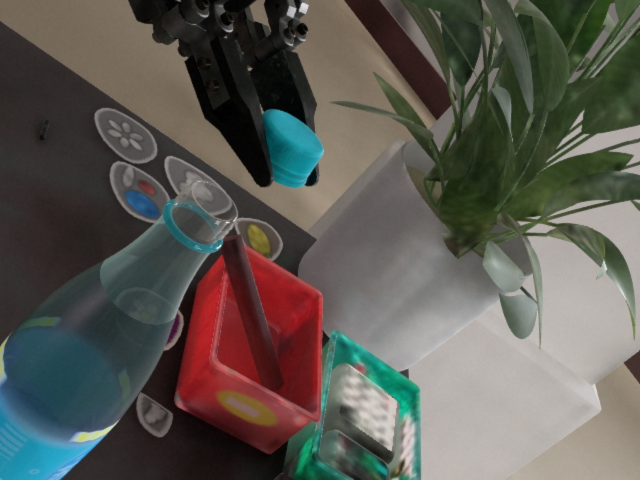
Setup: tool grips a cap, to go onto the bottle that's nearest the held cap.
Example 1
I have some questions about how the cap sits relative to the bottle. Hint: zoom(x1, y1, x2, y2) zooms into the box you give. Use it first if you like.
zoom(160, 80, 350, 270)
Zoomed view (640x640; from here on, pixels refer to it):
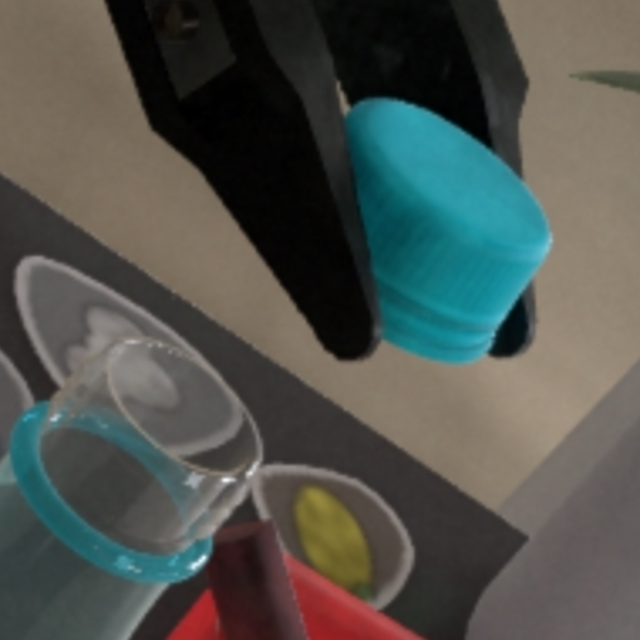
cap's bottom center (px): [379, 277]
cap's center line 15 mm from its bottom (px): [446, 185]
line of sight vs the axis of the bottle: 60°
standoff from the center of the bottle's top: 25.5 mm
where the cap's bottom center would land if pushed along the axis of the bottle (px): [262, 413]
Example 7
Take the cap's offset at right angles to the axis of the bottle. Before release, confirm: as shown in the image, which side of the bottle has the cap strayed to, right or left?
Right
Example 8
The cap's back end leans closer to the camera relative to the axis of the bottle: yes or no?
no
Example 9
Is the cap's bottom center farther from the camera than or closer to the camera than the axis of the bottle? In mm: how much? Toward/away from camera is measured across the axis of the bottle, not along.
farther, 12.0 mm
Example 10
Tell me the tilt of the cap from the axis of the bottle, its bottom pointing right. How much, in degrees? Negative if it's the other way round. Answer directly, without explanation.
4
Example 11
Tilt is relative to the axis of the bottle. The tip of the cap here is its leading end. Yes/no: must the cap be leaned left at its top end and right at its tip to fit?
no
